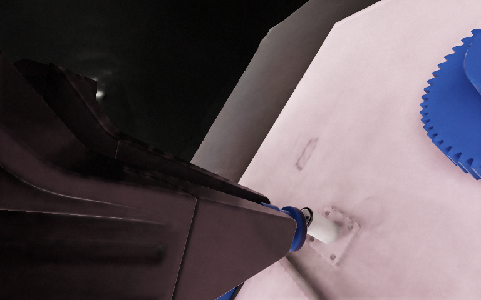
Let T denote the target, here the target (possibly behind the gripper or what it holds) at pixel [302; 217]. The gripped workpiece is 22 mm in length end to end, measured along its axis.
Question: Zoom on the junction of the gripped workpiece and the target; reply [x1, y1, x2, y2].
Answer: [250, 200, 350, 300]
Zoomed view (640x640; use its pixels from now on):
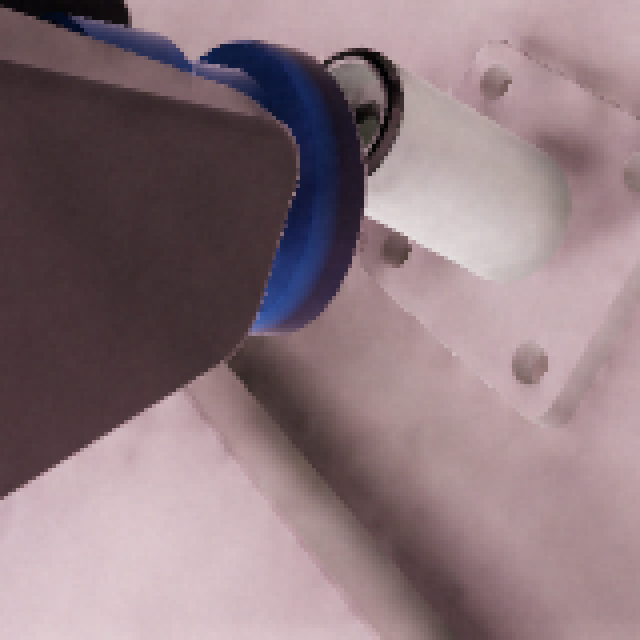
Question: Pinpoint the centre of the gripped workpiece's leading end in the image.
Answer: (277, 187)
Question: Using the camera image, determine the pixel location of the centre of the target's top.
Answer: (338, 114)
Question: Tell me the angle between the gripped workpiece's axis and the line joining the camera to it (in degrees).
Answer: 51.7°
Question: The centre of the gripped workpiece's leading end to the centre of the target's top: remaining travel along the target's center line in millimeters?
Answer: 5.3 mm
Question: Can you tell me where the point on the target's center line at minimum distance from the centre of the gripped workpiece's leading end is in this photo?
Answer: (271, 76)
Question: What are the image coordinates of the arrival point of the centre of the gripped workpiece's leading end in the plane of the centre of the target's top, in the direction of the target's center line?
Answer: (348, 224)
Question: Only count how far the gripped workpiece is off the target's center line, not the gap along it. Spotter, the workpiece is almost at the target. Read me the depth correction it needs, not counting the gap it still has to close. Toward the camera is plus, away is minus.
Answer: -4.3 mm
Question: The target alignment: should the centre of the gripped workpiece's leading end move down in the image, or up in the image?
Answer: up
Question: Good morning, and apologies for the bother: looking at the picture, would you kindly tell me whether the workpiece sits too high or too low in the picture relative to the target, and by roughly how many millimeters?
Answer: Too low, by 5.0 mm
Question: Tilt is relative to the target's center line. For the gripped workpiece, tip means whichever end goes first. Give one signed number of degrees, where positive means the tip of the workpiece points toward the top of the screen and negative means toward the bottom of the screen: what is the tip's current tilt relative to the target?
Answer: 15.3
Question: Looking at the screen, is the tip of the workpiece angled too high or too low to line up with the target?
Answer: Too high
